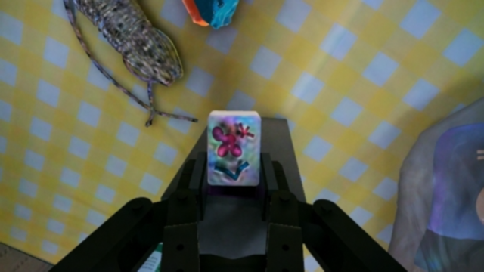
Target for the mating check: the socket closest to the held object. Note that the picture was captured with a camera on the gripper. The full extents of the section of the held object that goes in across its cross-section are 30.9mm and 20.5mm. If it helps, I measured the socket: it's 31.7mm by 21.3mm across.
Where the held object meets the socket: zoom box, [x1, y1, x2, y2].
[150, 60, 310, 220]
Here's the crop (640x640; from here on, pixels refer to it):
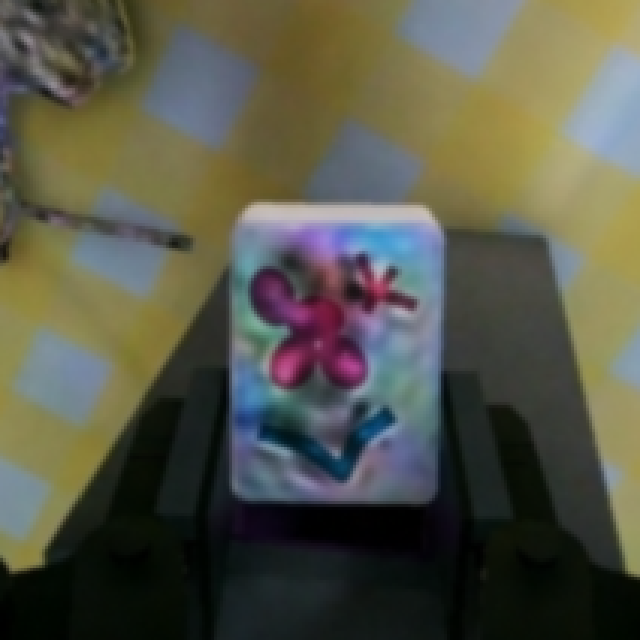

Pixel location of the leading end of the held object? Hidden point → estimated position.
(334, 479)

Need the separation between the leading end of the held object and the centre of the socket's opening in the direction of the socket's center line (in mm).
4.6 mm

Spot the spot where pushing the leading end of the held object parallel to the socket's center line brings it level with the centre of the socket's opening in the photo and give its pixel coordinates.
(332, 503)

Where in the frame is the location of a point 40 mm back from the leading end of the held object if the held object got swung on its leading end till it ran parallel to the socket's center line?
(346, 241)

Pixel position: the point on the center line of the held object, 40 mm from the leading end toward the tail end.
(342, 229)

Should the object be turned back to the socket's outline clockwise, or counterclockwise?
clockwise

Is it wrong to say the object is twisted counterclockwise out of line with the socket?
No

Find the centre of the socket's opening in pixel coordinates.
(329, 502)

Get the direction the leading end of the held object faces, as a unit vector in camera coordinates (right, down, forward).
[-0.04, 0.97, 0.24]

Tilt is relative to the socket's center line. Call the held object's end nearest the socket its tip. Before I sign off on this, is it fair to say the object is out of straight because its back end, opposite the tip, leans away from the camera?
Yes

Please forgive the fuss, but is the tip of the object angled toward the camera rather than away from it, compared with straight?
Yes

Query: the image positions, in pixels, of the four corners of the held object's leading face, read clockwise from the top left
(243, 452), (423, 456), (435, 509), (231, 505)
